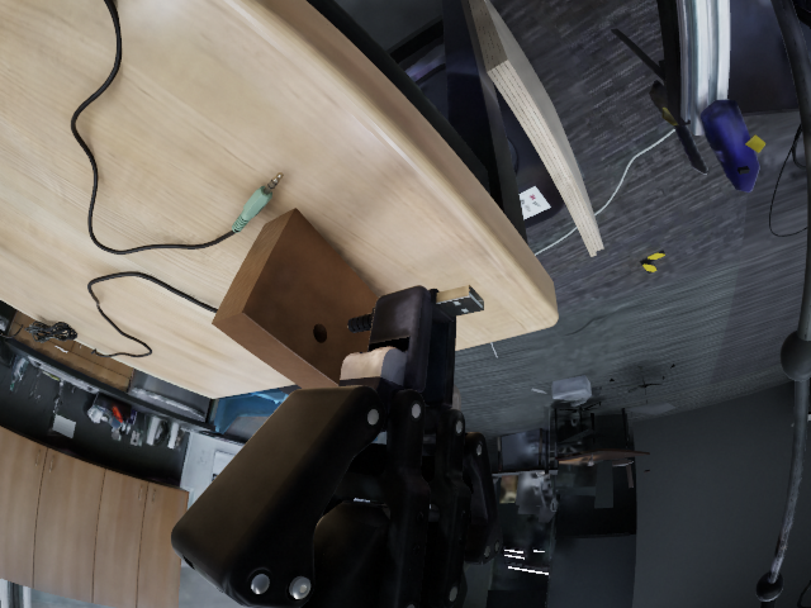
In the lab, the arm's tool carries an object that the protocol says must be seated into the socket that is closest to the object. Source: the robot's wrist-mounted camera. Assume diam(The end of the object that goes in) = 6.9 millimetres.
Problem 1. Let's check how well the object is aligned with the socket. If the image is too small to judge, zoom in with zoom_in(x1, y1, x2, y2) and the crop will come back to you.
zoom_in(280, 250, 410, 380)
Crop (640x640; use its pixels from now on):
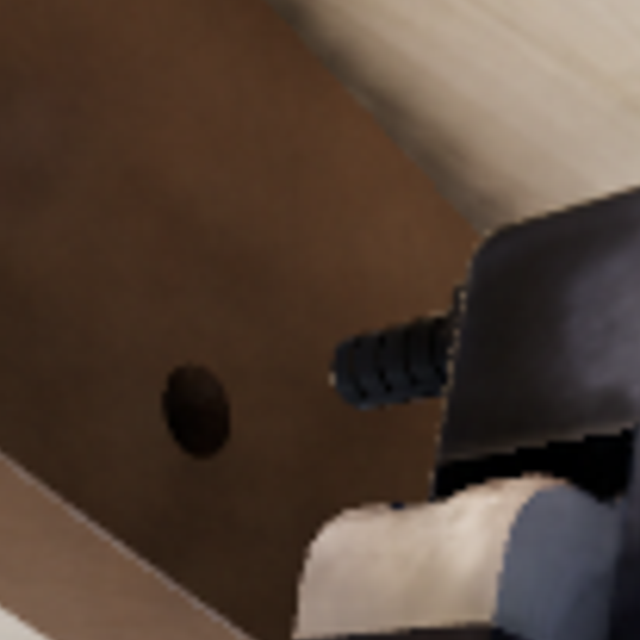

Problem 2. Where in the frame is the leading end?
(353, 374)

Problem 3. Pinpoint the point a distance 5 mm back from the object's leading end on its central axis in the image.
(396, 364)

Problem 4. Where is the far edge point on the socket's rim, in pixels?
(228, 403)

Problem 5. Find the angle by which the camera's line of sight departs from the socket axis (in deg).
47.7

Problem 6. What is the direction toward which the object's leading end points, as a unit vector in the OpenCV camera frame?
[-0.82, 0.20, 0.54]

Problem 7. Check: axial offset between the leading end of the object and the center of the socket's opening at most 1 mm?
No

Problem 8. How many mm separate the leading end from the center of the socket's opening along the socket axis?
21.5 mm

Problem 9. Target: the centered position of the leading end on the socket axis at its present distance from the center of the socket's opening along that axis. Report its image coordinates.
(374, 371)

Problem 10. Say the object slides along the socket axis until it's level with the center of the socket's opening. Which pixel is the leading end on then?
(176, 413)

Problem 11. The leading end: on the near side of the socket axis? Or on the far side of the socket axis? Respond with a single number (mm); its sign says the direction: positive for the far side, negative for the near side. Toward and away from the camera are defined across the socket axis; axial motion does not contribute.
-3.0

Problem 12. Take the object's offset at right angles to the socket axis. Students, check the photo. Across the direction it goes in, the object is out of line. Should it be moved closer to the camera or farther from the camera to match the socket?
Farther

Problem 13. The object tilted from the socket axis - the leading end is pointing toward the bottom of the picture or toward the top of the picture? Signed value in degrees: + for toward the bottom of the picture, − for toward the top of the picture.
-0.2

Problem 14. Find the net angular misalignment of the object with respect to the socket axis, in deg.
4.2

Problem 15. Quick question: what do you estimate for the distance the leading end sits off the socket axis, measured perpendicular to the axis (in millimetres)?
3.0
